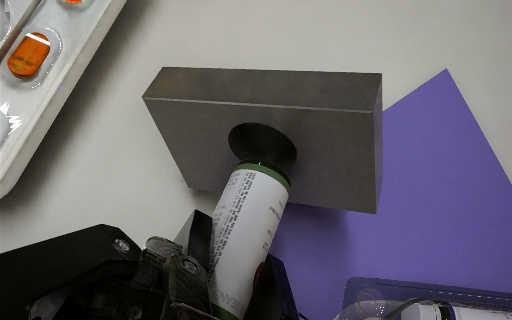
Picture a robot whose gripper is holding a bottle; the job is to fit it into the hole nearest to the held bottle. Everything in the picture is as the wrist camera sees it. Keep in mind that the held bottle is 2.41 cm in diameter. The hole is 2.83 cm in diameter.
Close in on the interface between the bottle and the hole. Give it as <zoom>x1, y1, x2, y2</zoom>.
<zoom>140, 40, 420, 320</zoom>
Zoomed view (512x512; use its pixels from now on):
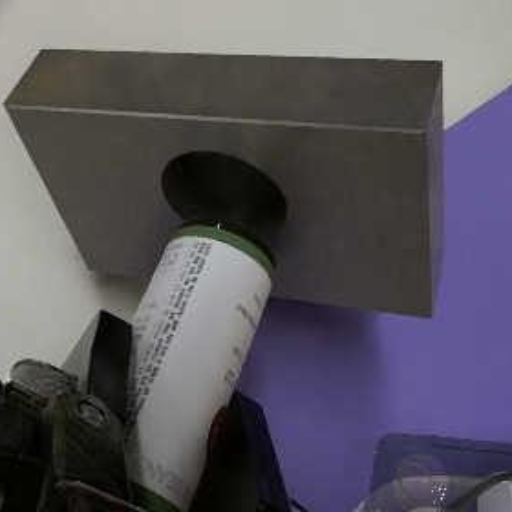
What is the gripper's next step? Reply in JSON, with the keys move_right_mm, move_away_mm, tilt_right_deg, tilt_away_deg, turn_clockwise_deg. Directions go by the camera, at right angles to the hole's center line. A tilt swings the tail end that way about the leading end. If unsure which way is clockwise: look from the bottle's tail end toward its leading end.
{"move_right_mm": -4.8, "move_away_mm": -8.7, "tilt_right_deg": 1, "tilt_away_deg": -5, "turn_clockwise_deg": 0}
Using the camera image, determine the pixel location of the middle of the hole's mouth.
(223, 199)
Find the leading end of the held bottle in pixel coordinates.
(228, 244)
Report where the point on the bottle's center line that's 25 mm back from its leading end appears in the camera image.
(187, 343)
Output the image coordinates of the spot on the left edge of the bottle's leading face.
(180, 224)
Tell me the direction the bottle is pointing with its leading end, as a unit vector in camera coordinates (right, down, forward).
[0.35, -0.79, 0.51]
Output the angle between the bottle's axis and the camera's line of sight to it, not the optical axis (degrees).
60.3
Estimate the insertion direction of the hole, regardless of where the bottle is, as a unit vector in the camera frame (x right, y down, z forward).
[0.31, -0.74, 0.59]
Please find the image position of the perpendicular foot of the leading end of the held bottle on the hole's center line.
(216, 214)
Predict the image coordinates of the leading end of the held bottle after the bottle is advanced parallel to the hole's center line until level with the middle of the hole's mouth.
(234, 229)
